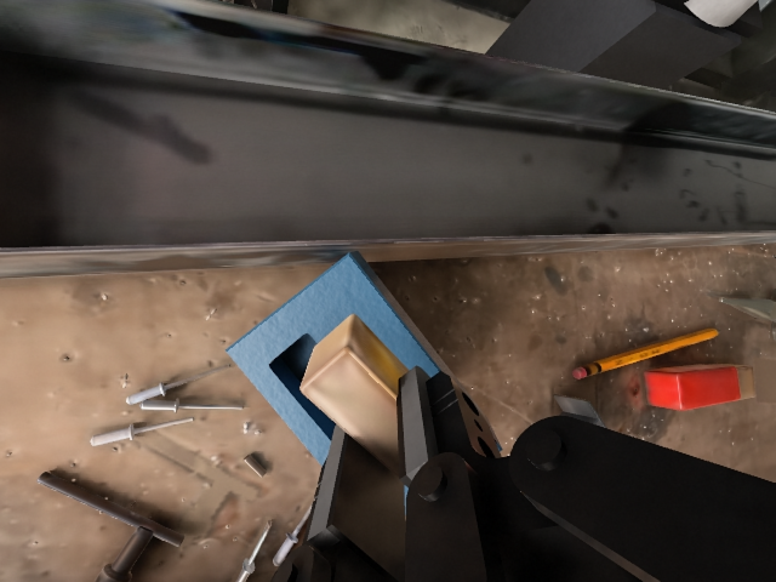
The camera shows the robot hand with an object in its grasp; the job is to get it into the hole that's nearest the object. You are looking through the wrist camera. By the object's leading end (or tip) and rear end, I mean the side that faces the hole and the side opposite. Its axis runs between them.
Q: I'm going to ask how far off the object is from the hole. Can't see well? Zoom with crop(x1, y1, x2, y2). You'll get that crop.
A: crop(90, 142, 530, 582)
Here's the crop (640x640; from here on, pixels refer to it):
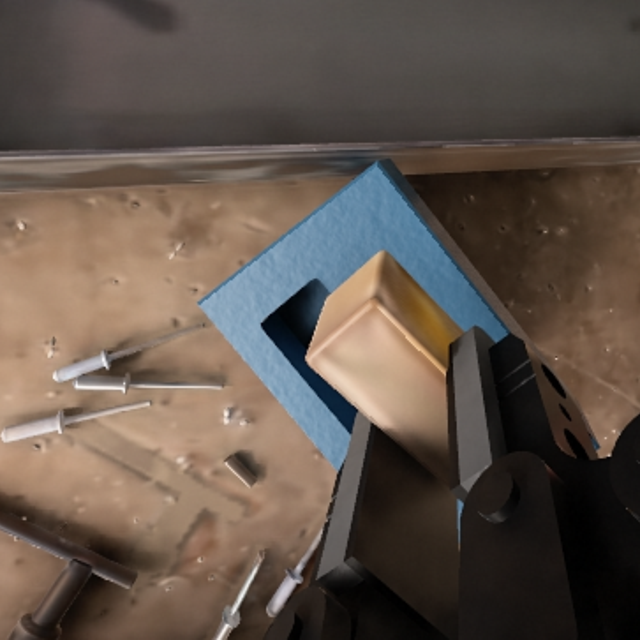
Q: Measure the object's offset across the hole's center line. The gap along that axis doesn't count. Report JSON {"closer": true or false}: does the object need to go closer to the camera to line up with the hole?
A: {"closer": false}
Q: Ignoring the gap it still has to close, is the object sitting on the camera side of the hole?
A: Yes
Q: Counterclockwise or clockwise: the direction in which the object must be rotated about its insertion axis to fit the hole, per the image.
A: clockwise
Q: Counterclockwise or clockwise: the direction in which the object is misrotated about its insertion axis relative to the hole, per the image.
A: counterclockwise
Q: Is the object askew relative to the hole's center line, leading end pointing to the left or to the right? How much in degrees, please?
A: left, 5.6°
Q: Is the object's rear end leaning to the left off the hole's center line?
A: no
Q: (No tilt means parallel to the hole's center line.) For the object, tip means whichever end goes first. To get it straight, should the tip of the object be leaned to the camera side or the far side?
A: Lean it 11.1° to the far side.
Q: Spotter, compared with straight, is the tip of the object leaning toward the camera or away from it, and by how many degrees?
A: Toward the camera, 11.1°
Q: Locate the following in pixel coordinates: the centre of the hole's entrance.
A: [360, 389]
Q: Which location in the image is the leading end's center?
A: [448, 367]
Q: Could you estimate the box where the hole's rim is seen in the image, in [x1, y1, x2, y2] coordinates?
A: [256, 276, 461, 497]
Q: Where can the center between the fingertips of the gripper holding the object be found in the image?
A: [451, 423]
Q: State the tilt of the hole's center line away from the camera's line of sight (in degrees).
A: 27.1°
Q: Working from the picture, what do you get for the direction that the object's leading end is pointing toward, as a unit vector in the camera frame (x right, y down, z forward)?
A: [-0.02, -0.34, 0.94]
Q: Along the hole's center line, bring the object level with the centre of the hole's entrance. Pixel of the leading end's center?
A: [449, 324]
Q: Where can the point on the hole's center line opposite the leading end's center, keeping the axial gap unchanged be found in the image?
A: [338, 447]
